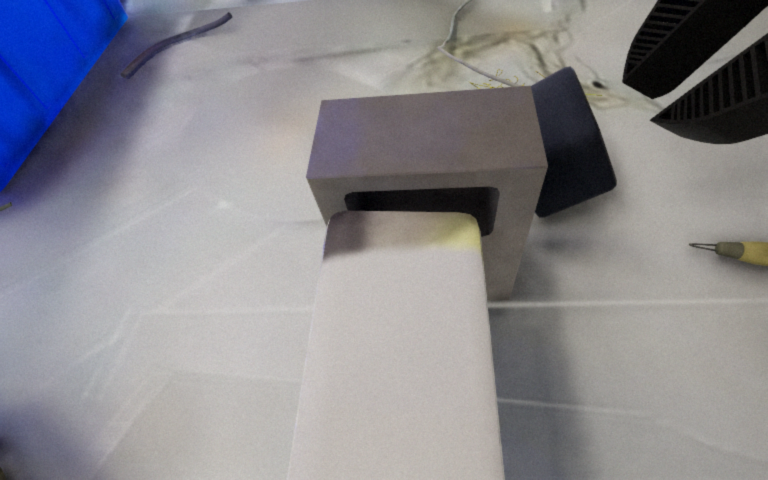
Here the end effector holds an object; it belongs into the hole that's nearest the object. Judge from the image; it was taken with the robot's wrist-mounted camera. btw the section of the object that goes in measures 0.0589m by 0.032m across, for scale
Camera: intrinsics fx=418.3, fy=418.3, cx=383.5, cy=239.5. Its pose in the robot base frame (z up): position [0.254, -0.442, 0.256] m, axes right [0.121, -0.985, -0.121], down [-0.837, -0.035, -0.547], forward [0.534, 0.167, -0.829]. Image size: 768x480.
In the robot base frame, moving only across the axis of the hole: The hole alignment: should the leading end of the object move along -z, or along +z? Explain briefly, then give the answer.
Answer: Move right ≈ 7.5 mm, along [0.07, -0.99, -0.08]
Move to the far side ≈ -3.0 mm, along [-0.01, 0.08, -1.00]
z: 7.5 × -0.08 + -3.0 × -1.0 = 2.4 mm
Answer: +z
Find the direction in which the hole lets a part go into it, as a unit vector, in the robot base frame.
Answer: [1.00, 0.07, 0.00]
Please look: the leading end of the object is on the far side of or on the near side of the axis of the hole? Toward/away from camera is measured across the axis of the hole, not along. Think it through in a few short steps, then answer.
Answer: Leading end at (402, 230), hole at (421, 215)
Gap along the axis ≈ 5.5 mm
Pushed straight in, it lands at (403, 219)
Its miss has a component of 4.3 px to the far side
Scale that way ≈ 1.42 px/mm
Offset = 4.3 / 1.42 = 3.0 mm
Answer: far side
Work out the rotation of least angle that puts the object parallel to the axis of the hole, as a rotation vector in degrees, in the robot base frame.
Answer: [0, -1, -1]
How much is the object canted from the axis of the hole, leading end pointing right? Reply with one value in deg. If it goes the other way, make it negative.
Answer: 0
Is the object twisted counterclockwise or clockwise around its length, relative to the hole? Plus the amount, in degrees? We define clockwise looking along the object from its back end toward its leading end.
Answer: 6° clockwise
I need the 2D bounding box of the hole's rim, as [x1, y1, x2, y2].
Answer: [341, 186, 500, 239]
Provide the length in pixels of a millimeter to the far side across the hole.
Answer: 1.4
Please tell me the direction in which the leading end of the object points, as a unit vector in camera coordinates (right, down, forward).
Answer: [0.04, -0.83, 0.55]
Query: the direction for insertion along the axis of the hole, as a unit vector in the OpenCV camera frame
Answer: [0.05, -0.84, 0.54]
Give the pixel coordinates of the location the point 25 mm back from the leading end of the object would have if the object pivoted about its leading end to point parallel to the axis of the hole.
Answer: (401, 284)
